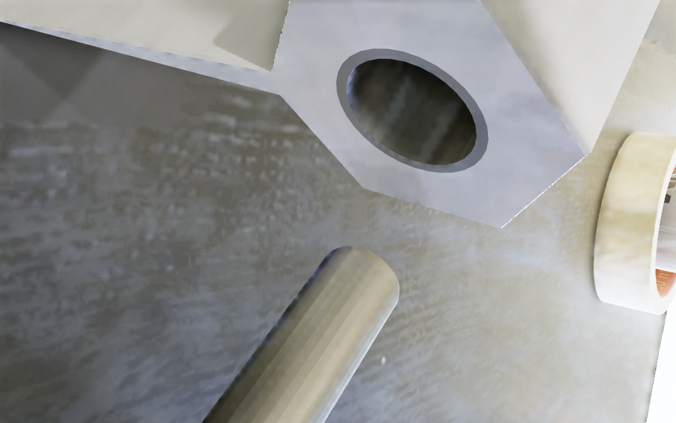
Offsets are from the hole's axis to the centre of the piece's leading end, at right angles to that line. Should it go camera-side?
Yes.

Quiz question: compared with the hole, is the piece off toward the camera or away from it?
Away from it

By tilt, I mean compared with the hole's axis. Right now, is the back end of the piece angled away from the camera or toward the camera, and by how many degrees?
Toward the camera, 13 degrees

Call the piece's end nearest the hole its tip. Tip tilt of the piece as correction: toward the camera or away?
As correction, the tip should be tilted 13° toward the camera.

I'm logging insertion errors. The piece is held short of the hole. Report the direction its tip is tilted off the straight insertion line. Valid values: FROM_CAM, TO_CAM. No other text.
FROM_CAM
